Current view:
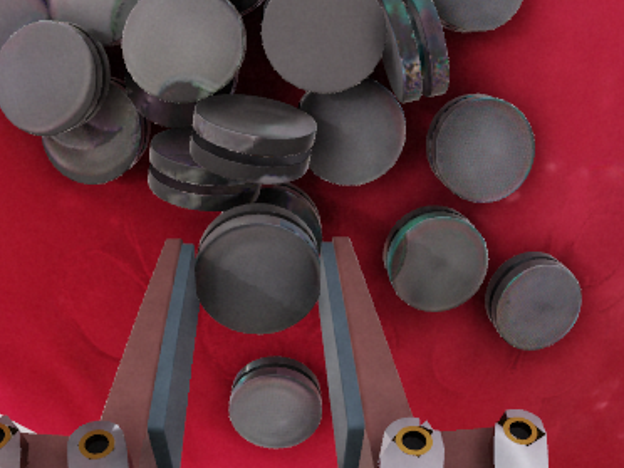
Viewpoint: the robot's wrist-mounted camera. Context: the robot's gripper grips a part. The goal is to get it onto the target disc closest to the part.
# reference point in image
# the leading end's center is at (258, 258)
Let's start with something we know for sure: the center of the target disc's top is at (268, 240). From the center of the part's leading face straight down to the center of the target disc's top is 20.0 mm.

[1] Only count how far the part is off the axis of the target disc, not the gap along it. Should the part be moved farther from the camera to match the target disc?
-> Yes

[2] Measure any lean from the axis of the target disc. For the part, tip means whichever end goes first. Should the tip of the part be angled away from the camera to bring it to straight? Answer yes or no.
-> yes

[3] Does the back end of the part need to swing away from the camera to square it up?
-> No

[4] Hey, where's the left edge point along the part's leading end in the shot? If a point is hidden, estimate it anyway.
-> (197, 252)

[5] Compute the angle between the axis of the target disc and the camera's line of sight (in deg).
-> 19°

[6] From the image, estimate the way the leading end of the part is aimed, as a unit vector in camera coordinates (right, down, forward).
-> [-0.06, -0.44, 0.90]

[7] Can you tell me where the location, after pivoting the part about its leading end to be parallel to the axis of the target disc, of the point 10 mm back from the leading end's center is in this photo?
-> (255, 272)

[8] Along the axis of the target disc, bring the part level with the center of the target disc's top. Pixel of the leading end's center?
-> (261, 235)
